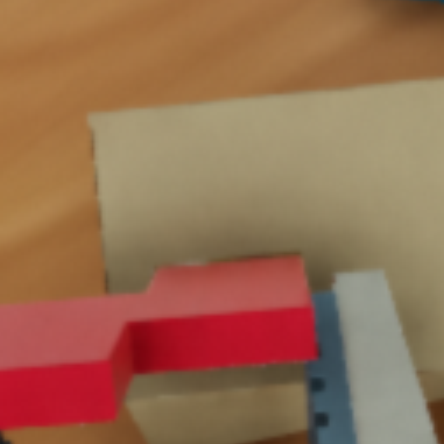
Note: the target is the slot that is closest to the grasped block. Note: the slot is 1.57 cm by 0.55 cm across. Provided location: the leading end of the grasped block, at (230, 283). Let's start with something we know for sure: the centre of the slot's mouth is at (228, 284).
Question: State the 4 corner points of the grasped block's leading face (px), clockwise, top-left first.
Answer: (156, 268), (300, 255), (304, 298), (160, 311)

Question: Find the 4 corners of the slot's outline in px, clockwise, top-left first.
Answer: (150, 265), (301, 250), (306, 302), (155, 317)

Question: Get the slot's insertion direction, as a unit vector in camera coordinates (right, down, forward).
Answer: [0.01, -0.01, 1.00]

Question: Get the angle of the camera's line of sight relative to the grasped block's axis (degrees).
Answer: 9

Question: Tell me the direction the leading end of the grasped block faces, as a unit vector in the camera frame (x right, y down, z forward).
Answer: [0.07, -0.23, 0.97]

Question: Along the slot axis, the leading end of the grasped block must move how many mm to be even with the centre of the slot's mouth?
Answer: Hard to tell when looking along the axis: probably 0 to 8 mm. A side view would settle it.

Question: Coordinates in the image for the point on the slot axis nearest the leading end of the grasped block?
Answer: (229, 282)

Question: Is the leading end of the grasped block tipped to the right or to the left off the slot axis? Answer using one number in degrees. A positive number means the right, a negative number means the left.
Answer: 4

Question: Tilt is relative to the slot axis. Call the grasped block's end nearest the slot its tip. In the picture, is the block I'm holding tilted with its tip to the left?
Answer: No

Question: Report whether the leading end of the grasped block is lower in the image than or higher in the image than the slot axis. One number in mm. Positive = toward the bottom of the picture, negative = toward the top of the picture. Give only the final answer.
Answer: 0

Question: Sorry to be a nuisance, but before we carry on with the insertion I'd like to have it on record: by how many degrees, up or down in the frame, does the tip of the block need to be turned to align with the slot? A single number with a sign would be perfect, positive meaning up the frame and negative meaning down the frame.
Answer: -13°

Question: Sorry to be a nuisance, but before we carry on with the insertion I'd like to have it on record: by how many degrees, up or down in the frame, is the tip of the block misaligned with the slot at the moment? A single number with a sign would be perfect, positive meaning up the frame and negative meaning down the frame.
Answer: +13°

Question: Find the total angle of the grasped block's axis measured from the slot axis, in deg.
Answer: 14
